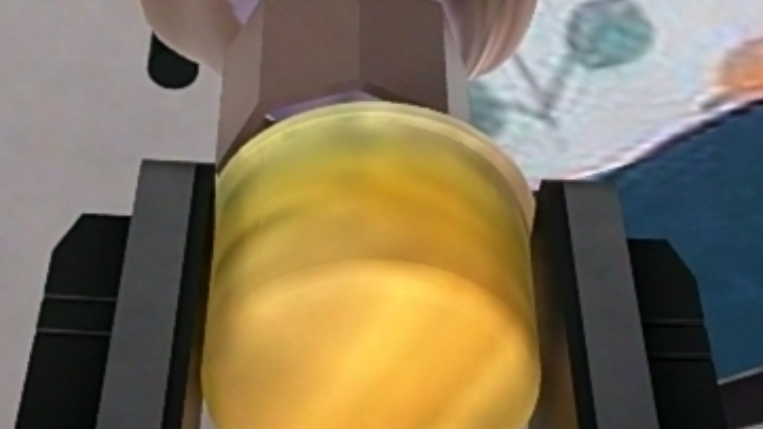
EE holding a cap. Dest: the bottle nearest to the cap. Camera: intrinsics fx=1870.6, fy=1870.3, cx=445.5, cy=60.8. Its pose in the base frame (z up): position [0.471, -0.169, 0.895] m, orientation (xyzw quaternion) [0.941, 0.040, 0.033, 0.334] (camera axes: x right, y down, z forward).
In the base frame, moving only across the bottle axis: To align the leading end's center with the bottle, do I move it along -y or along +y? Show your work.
Move right ≈ -2.7 mm, along [1.00, 0.07, 0.00]
Move to the far side ≈ 1.9 mm, along [0.07, -1.00, 0.00]
y: -2.7 × 0.07 + 1.9 × -1.0 = -2.1 mm
Answer: -y
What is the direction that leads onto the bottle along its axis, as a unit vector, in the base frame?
[0.00, 0.00, -1.00]
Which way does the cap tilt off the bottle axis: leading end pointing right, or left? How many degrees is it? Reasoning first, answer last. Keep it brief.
Leading end at (372, 226)
20 mm back along its center line: (372, 379)
If it were straight, that would be at (373, 381)
The difference has a component of 1.3 px left
At about 11.06 px/mm, that's 1.3 / 11.06 = 0.1 mm
Its back end leans asin(0.1 / 20) = 0° that way
Answer: 0°
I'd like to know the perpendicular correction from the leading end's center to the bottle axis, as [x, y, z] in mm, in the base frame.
[-2.6, -2.1, 0.0]
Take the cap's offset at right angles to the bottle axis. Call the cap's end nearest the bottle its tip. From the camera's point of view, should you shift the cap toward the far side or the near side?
The far side
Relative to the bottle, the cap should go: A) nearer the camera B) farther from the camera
B
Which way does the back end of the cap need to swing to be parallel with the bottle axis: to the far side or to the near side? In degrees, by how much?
Far side, 1°
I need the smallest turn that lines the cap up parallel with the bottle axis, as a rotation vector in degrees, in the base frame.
[1, 0, 0]
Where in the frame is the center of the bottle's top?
(345, 177)
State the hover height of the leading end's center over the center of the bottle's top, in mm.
9.2 mm
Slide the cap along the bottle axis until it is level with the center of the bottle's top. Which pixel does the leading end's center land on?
(371, 164)
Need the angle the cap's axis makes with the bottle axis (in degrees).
1°
